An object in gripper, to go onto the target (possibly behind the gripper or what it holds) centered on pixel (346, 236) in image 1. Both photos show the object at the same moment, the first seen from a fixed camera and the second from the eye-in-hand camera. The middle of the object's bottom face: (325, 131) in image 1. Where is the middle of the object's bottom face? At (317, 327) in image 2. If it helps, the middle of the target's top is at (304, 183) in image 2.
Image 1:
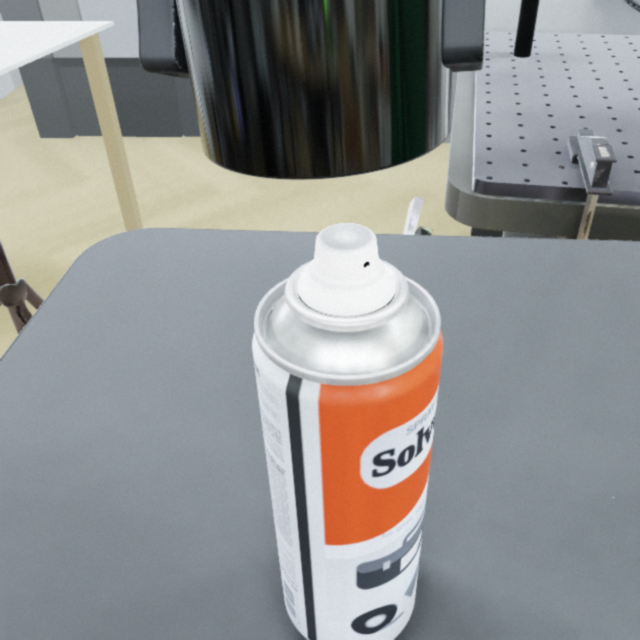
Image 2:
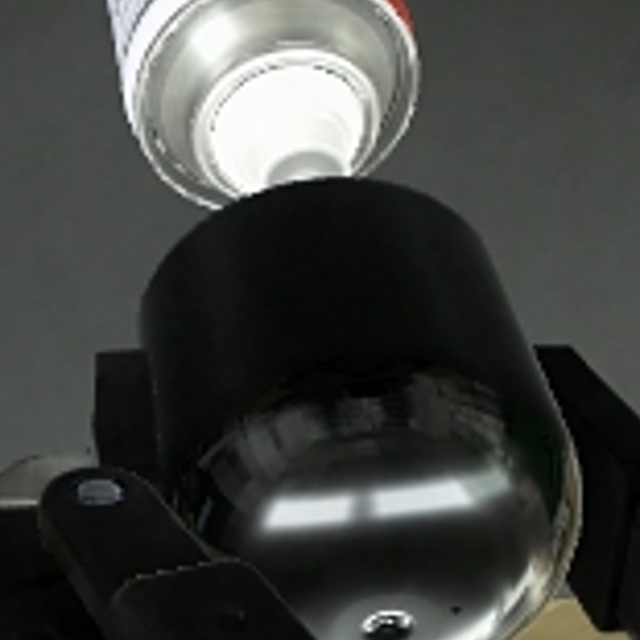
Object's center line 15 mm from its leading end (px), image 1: (319, 58)
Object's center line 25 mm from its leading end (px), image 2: (346, 451)
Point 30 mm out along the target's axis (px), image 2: (346, 307)
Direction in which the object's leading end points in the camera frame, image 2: [-0.01, -0.63, 0.78]
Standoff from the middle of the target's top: 28.5 mm
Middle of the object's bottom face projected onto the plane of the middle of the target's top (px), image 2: (281, 209)
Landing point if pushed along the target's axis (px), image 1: (328, 245)

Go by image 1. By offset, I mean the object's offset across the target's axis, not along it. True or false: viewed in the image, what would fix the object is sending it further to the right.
True

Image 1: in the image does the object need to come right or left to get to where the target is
right

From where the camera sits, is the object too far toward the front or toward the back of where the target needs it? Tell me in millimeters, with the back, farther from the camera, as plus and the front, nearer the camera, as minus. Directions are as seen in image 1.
-4.2 mm

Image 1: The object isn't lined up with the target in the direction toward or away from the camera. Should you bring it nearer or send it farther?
Farther

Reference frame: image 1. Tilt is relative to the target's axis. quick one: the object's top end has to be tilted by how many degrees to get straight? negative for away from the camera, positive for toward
+3.5°

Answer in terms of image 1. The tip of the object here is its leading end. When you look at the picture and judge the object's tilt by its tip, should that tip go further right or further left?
The tip should go further left.

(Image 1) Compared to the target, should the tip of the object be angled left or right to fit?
Left.
